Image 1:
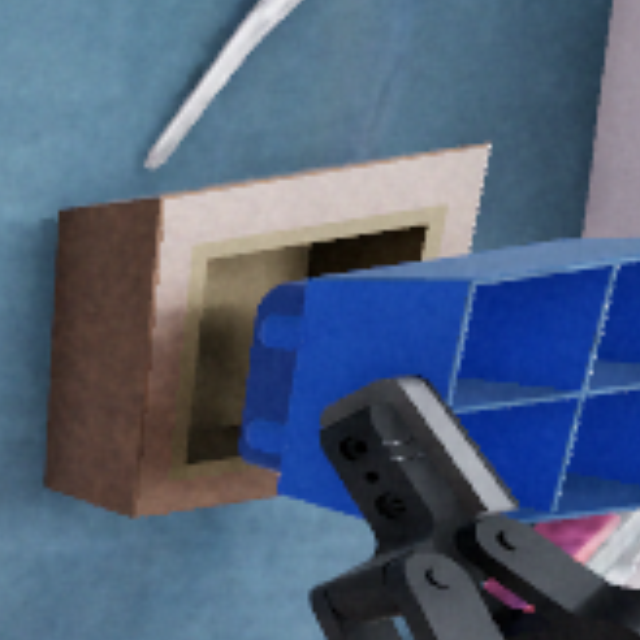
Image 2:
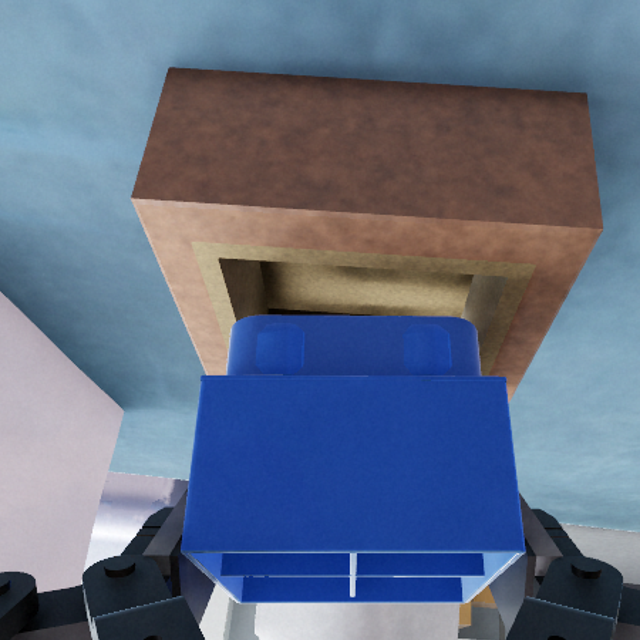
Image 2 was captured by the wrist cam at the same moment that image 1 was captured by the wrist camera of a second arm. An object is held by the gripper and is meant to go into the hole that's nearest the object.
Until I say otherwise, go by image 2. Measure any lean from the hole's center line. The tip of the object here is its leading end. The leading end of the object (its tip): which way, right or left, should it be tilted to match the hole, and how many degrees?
Right, 4°
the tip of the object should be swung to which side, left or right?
right
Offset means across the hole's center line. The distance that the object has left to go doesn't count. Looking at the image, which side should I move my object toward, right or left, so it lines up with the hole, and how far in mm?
Right, 1 mm
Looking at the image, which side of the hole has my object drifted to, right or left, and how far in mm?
Left, 1 mm
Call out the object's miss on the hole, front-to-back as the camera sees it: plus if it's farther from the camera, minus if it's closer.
-4 mm
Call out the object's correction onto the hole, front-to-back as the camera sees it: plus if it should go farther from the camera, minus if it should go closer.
+4 mm
